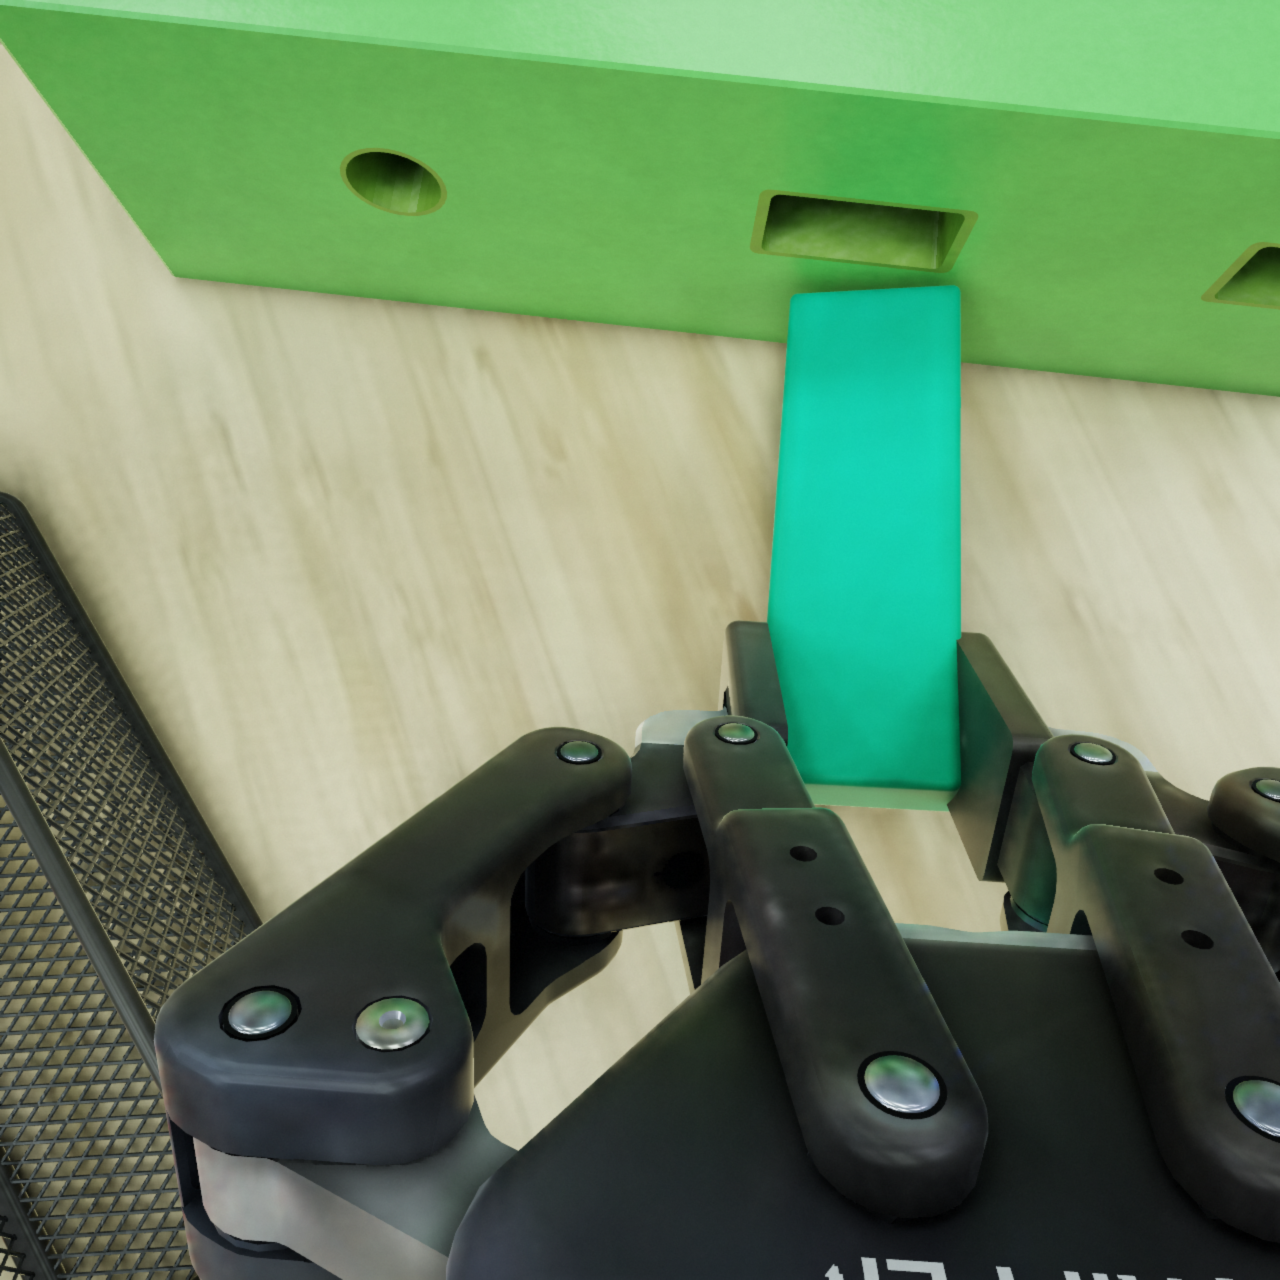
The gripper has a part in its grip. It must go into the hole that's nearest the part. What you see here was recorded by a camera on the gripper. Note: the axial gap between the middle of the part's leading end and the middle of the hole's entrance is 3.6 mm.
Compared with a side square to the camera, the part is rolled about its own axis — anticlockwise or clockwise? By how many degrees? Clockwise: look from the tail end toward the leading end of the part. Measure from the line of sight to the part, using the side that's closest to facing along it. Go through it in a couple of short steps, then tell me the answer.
Across its leading end, its midline runs from [792, 316] to [958, 308]
Square to the camera, that would run from [792, 314] to [958, 310]
So it's rolled about 2° anticlockwise
=> 2° anticlockwise

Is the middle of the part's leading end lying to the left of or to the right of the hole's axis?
right

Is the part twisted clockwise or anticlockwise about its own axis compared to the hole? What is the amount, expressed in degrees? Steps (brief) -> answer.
Across its leading end, its midline runs from [792, 316] to [958, 308]
Matched to the hole, that would run from [793, 303] to [955, 321]
So it's rolled about 14° anticlockwise
=> 14° anticlockwise

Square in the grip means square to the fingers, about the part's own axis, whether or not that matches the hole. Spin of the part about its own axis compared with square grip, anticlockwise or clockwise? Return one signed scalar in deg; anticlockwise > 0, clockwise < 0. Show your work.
Across its leading end, its midline runs from [792, 316] to [958, 308]
Square in the fingers, that would run from [793, 304] to [955, 320]
So it's rolled about 13° anticlockwise
=> 13

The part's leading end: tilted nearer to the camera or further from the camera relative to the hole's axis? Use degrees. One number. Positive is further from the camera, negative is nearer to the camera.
9

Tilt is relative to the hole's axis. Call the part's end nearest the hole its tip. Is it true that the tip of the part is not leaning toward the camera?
Yes

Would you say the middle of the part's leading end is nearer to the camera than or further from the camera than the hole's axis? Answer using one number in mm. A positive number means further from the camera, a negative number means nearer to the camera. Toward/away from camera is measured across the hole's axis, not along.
18.6

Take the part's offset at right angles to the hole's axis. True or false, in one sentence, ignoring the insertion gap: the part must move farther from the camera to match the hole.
False, it must not move farther from the camera.

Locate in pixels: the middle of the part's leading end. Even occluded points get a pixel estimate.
[874, 312]

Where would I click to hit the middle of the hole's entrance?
[859, 233]

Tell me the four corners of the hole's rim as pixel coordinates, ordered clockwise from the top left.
[772, 193], [967, 214], [939, 269], [760, 250]

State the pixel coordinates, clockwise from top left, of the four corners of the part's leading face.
[789, 290], [961, 281], [956, 333], [795, 340]

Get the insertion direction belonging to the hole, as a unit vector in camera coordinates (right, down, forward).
[0.11, -0.97, 0.23]

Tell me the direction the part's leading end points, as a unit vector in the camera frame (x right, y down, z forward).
[0.11, -0.92, 0.38]

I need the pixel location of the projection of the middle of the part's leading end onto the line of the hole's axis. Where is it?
[857, 252]

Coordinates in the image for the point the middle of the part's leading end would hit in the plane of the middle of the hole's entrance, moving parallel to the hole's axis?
[875, 294]
